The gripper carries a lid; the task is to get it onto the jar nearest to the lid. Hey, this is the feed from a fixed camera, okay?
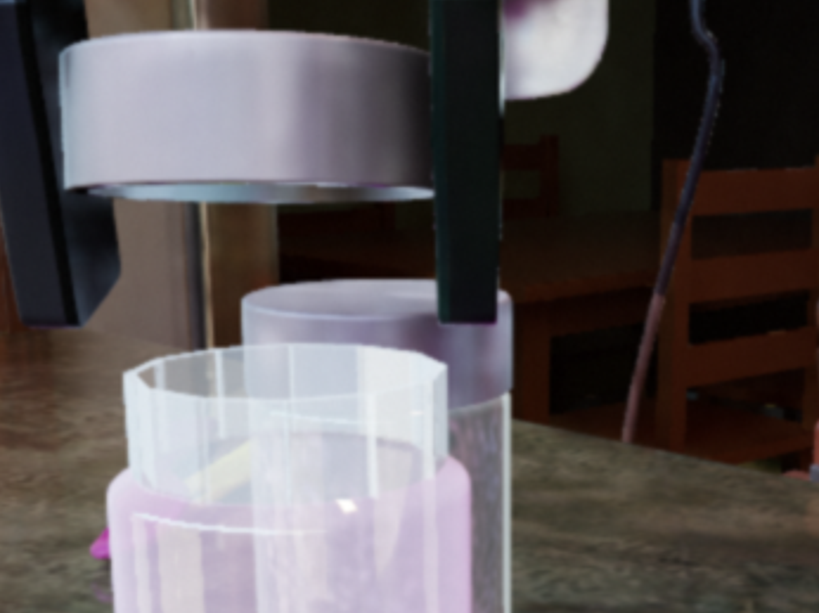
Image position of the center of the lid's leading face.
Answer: [262, 193]
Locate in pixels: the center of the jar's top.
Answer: [287, 369]
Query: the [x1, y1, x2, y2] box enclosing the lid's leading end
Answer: [66, 182, 447, 202]
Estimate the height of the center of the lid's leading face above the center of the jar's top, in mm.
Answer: 20.0
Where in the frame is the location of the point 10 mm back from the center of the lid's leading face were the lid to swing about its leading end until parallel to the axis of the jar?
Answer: [258, 104]
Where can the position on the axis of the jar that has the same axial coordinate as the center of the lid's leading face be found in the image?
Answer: [280, 195]
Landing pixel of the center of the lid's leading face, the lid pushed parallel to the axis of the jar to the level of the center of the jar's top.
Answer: [269, 365]
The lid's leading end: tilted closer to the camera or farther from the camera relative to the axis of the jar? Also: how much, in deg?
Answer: 7° closer
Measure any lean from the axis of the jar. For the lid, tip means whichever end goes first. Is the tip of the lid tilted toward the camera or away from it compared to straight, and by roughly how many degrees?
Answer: Toward the camera, 7°
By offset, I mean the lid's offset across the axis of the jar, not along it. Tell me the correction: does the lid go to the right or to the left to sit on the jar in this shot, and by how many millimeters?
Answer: To the right, 2.1 millimeters
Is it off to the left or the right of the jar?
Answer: left
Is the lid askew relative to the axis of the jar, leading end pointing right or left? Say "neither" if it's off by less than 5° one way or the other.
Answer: neither
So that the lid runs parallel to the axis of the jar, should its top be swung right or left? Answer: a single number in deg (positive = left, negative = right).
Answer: 1
